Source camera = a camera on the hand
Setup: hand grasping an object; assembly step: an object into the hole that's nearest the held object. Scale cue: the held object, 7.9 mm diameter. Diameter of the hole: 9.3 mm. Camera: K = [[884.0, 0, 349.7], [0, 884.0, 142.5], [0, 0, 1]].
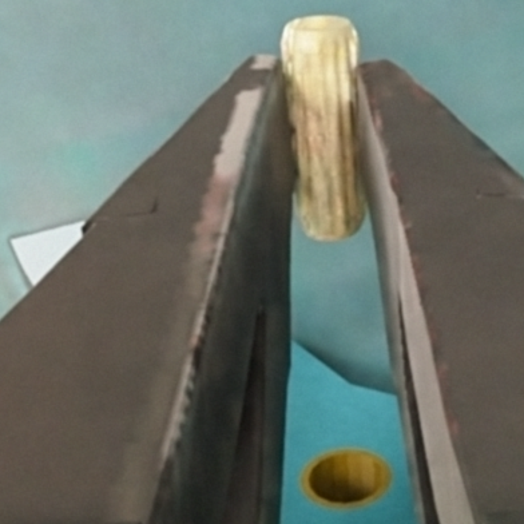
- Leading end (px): (332, 227)
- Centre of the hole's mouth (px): (346, 477)
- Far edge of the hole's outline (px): (344, 453)
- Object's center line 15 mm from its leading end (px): (324, 102)
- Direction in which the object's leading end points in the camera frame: [0.06, 0.93, 0.37]
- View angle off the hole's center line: 52°
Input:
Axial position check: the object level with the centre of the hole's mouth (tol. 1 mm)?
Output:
No
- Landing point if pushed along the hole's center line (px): (348, 477)
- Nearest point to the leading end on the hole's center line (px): (330, 227)
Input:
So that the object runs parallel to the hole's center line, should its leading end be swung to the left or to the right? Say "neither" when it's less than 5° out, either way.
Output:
neither
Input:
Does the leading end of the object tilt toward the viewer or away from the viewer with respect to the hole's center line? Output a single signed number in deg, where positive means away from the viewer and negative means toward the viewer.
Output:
5
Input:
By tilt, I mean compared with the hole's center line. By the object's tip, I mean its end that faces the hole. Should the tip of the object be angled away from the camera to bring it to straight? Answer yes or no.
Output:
no
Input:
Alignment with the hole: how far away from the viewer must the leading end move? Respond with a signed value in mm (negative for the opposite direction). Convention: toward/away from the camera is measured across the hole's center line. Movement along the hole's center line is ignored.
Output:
0
